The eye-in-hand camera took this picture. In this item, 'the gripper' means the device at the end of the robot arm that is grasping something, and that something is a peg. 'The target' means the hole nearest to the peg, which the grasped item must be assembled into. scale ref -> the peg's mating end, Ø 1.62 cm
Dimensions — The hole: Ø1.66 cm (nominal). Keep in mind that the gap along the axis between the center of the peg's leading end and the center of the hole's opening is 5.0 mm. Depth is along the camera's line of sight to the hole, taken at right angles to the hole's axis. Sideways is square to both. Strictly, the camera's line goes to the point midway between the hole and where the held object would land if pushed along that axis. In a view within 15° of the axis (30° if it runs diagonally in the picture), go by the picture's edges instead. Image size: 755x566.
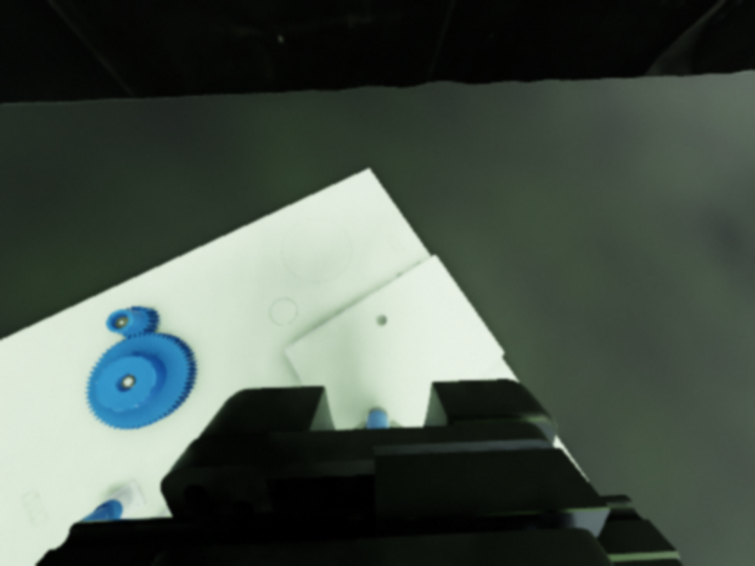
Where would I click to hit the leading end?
(377, 421)

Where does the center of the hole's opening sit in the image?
(377, 418)

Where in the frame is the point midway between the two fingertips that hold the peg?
(376, 427)

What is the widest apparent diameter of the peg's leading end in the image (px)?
25 px

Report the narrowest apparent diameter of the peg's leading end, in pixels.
22 px

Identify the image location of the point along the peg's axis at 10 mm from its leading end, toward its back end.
(377, 427)

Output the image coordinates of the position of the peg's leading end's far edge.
(382, 433)

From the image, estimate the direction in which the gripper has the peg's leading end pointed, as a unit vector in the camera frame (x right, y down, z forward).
[-0.01, 0.22, 0.98]

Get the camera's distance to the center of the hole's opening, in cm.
19.8 cm

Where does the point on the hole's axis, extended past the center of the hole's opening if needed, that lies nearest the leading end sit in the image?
(378, 421)

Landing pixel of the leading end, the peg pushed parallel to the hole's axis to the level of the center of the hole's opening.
(376, 419)
